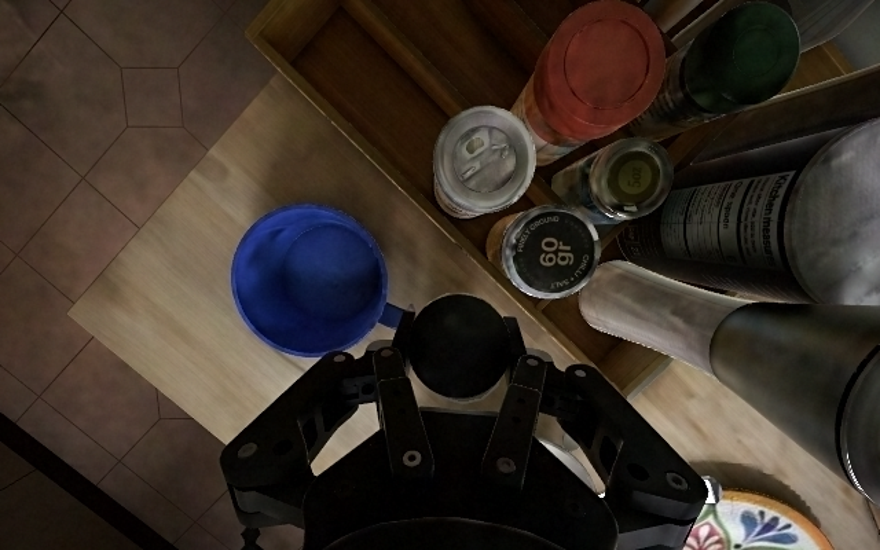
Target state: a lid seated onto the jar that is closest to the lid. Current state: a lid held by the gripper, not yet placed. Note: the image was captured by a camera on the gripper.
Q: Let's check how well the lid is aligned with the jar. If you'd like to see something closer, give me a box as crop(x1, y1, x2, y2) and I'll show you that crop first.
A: crop(300, 160, 570, 430)
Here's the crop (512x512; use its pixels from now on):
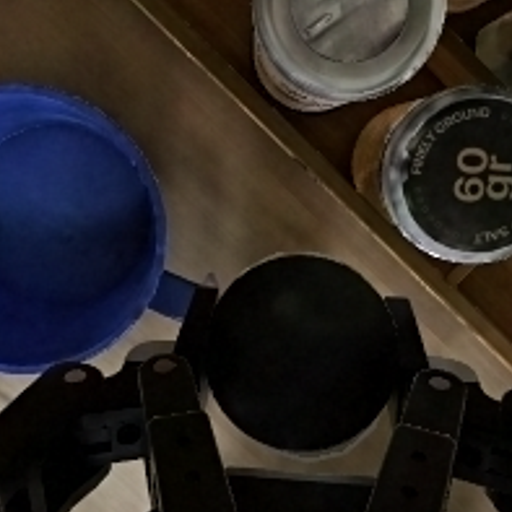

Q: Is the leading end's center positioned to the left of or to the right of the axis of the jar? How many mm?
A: 0.1 mm left

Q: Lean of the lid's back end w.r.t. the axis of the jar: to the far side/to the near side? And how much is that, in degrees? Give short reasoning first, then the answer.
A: If it were straight, the lid would be seen about 18° from end-on
It's seen about 11° from end-on
Its back end leans 18 - 11 = 7° to the near side, so its leading end points to the far side
Answer: 7° to the near side

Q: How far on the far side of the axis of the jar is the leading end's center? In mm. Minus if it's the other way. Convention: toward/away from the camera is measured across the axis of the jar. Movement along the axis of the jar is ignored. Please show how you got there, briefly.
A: Leading end at (300, 342), jar at (311, 390)
Gap along the axis ≈ 6.8 mm
Pushed straight on, it lands at (298, 335)
Its miss has a component of 56.0 px to the near side
Scale that way ≈ 3.3 px/mm
Offset = 56.0 / 3.3 = 17.0 mm
Answer: -17.0
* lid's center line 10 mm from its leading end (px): (300, 350)
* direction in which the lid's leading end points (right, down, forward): [0.04, -0.01, 1.00]
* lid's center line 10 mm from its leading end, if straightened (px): (302, 354)
